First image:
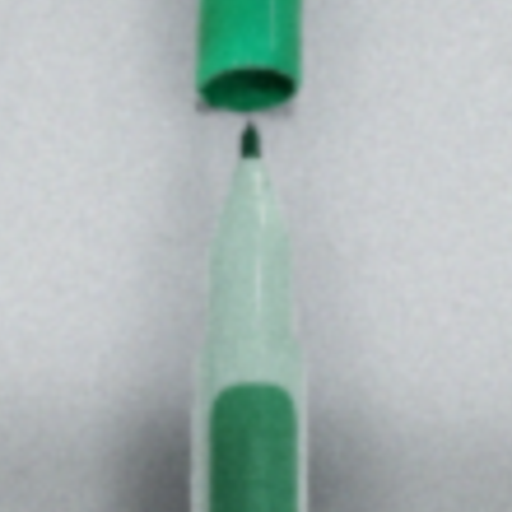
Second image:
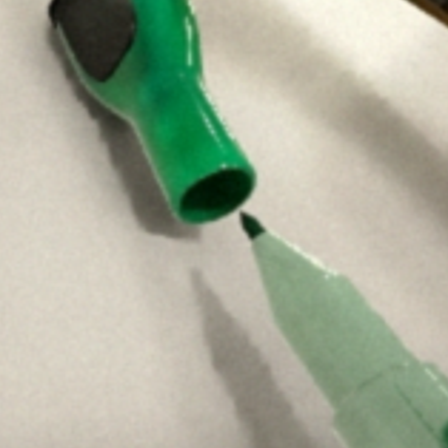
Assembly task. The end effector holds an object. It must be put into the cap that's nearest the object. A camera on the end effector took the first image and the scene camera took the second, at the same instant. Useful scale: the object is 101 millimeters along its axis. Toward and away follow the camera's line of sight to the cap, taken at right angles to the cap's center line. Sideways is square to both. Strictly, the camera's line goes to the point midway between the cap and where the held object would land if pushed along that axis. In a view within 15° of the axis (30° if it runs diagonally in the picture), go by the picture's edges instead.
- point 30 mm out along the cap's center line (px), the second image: [349, 443]

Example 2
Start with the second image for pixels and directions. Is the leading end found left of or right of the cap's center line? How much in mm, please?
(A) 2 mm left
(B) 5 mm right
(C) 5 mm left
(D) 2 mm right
D

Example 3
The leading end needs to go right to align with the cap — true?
no
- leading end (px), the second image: [239, 210]
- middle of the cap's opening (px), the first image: [248, 89]
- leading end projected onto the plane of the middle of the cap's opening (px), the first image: [250, 80]

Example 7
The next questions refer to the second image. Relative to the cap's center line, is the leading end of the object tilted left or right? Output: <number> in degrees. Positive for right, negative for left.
-7
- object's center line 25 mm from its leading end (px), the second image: [385, 399]
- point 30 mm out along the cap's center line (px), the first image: [244, 389]
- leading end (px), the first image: [250, 118]
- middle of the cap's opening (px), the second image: [215, 196]

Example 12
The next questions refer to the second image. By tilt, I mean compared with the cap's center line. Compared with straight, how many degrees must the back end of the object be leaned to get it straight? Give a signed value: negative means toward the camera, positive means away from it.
+5°

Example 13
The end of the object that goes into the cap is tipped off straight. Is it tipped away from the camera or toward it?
away
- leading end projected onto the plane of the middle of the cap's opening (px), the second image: [225, 185]

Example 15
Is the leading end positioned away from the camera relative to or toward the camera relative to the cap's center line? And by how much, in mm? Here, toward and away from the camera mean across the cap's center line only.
toward, 1 mm

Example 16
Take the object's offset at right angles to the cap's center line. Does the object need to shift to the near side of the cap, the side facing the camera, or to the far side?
far
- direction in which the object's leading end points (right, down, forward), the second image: [-0.32, -0.64, 0.70]

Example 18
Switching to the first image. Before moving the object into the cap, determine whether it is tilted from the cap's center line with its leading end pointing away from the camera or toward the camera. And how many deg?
away, 8°

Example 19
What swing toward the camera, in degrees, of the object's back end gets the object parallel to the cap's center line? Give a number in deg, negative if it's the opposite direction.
-8
